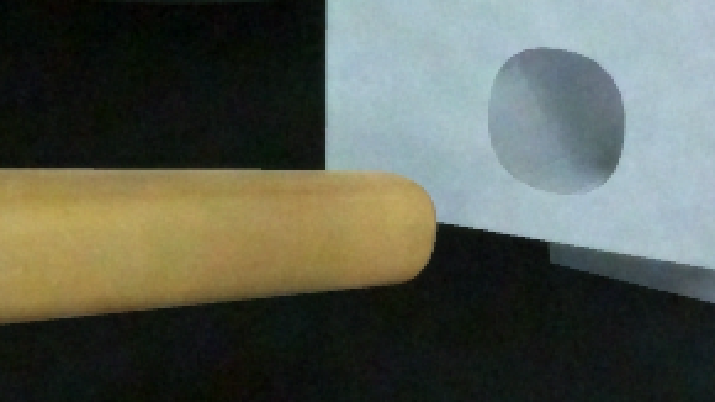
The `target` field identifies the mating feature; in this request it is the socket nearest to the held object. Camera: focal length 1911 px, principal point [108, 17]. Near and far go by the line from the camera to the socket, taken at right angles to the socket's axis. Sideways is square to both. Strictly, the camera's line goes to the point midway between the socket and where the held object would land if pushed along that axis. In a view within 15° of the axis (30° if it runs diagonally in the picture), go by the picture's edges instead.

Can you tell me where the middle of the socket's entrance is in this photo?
[554, 121]
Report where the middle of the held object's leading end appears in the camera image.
[396, 226]
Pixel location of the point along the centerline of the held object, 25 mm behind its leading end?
[138, 239]
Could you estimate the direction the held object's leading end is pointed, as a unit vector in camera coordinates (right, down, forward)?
[0.65, 0.06, 0.75]
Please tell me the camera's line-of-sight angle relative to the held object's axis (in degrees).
32°
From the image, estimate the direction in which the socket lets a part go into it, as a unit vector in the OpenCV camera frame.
[0.62, -0.13, 0.77]
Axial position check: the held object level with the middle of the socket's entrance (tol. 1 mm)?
No
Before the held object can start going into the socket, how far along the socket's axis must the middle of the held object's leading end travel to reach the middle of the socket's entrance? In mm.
23.3 mm
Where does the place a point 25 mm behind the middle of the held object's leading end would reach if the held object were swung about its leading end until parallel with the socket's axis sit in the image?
[154, 330]
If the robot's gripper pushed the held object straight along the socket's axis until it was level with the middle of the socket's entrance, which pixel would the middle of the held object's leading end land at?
[561, 156]
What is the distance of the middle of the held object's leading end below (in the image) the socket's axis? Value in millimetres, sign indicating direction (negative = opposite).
+2.5
